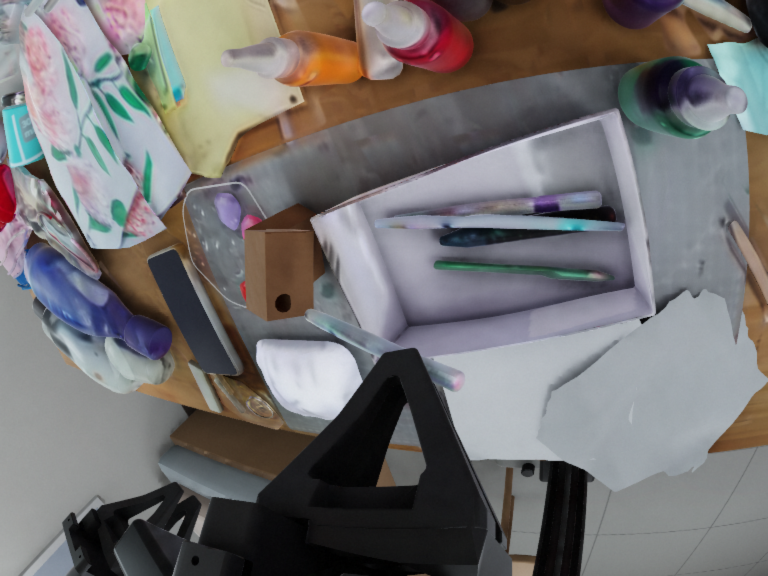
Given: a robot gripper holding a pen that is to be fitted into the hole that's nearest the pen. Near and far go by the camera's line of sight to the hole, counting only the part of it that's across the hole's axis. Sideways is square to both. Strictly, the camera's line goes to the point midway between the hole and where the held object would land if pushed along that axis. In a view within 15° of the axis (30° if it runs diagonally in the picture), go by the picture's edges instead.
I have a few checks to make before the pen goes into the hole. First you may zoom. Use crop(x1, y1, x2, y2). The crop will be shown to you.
crop(260, 250, 360, 350)
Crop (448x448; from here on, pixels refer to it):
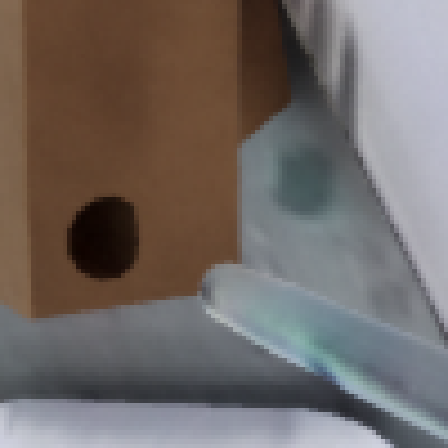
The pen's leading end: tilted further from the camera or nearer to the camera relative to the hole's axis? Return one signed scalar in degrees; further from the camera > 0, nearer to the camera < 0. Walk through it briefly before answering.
If it were straight, the pen would be seen about 32° from end-on
It's seen about 37° from end-on
Its tail end leans 37 - 32 = 5° further from the camera, so its leading end points nearer to the camera
Answer: -5
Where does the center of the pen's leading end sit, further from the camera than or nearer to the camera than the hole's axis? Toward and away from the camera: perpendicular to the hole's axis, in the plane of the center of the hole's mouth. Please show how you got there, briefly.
Leading end at (216, 286), hole at (107, 238)
Gap along the axis ≈ 24.7 mm
Pushed straight in, it lands at (127, 245)
Its miss has a component of 20.9 px further from the camera
Scale that way ≈ 6.71 px/mm
Offset = 20.9 / 6.71 = 3.1 mm
Answer: further
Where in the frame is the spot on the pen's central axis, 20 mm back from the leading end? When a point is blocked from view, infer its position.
(314, 333)
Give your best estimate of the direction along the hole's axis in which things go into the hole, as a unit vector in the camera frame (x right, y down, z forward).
[-0.64, -0.16, 0.75]
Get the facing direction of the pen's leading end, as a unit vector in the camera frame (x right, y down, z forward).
[-0.69, -0.21, 0.69]
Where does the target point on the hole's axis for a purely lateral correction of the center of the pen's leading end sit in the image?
(194, 279)
